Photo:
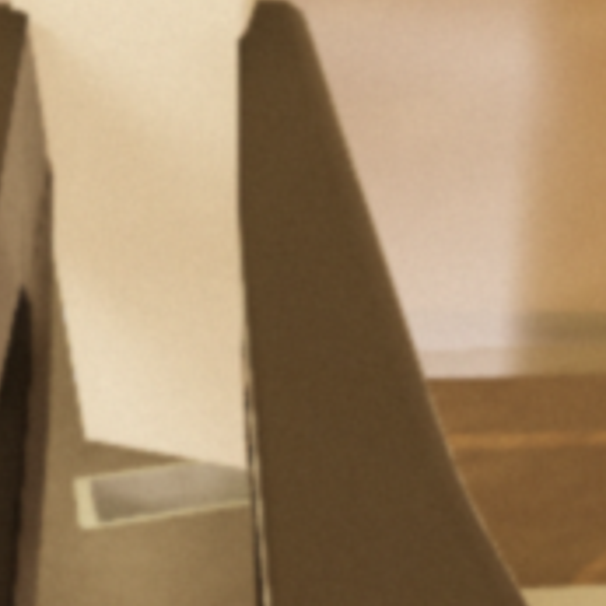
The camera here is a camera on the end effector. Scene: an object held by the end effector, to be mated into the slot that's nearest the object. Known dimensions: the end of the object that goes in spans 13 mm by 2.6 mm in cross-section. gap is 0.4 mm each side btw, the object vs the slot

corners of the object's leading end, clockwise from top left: (92, 408), (260, 440), (253, 472), (84, 439)
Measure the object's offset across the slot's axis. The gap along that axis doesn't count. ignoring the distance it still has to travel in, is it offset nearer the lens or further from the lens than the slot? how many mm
further from the lens, 3 mm
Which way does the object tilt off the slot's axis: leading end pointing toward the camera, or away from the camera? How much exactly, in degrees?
toward, 5°
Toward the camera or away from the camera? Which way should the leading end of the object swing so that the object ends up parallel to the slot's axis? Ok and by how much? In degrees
away, 5°
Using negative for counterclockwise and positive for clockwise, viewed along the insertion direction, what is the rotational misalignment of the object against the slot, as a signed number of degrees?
+21°
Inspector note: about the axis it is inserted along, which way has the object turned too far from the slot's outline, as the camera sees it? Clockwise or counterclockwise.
clockwise
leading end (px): (171, 440)
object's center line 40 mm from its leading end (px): (134, 116)
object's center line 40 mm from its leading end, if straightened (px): (140, 166)
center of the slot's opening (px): (182, 488)
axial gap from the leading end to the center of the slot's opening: 2 mm
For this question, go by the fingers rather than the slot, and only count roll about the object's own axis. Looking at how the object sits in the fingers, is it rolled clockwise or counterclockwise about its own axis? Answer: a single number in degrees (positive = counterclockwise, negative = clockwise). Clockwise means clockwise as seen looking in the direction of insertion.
-11
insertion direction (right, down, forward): [0.07, 0.61, 0.79]
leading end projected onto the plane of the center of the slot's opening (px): (173, 453)
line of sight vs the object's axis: 27°
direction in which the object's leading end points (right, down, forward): [0.08, 0.68, 0.73]
